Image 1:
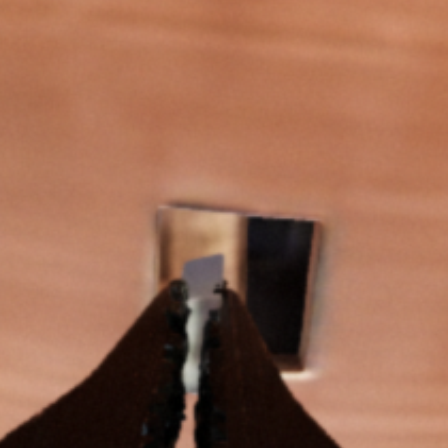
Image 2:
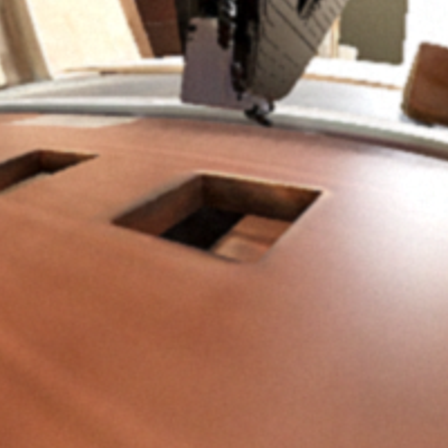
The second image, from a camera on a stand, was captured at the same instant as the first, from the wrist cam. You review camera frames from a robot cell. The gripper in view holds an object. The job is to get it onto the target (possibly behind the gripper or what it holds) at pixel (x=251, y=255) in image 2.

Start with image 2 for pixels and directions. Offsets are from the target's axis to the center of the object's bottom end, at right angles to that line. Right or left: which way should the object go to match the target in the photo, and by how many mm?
Right, 3.9 mm
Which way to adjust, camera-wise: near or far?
Far.
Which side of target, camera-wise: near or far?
Near.
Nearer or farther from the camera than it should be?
nearer
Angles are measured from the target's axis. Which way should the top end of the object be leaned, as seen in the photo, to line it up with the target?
Left
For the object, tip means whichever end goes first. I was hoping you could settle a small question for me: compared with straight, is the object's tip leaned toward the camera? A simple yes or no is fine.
Yes
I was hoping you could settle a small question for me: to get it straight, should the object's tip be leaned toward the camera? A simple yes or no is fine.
No
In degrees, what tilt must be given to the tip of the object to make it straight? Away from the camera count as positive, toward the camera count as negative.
+10.1°
